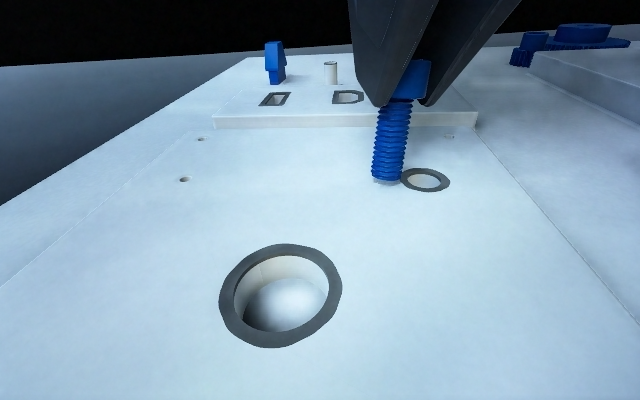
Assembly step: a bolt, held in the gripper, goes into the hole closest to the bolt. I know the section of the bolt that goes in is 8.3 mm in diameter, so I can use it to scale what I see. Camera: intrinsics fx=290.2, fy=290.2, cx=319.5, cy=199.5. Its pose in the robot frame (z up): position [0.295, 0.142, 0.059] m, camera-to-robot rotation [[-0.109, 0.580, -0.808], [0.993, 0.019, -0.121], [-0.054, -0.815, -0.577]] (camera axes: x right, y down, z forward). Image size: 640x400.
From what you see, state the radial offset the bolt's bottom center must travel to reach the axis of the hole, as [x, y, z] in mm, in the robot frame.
[-1.0, 10.4, 0.0]
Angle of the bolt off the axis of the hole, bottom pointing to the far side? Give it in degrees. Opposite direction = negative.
-12
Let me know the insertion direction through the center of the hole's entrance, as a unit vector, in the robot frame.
[0.00, 0.00, -1.00]
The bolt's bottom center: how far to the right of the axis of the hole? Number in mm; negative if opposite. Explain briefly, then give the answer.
Bottom at (385, 175), hole at (423, 179)
Gap along the axis ≈ 1.7 mm
Pushed straight in, it lands at (385, 180)
Its miss has a component of 38.4 px left
Scale that way ≈ 3.81 px/mm
Offset = 38.4 / 3.81 = 10.1 mm
Answer: -10.1
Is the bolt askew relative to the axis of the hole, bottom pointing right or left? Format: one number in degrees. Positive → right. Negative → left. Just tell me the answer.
-2
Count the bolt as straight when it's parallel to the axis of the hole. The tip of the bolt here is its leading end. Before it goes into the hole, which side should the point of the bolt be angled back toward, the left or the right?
It should be angled back toward the right.
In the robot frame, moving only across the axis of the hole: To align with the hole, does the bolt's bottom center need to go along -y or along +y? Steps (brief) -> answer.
Move right ≈ 10.1 mm, along [0.19, 0.98, 0.00]
Move to the far side ≈ 2.9 mm, along [-0.98, 0.19, 0.00]
y: 10.1 × 0.98 + 2.9 × 0.19 = 10.4 mm
Answer: +y
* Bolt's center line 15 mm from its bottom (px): (393, 118)
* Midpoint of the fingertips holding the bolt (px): (390, 91)
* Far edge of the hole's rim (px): (424, 171)
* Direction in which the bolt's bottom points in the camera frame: [-0.04, 0.91, 0.41]
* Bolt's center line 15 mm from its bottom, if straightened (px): (390, 121)
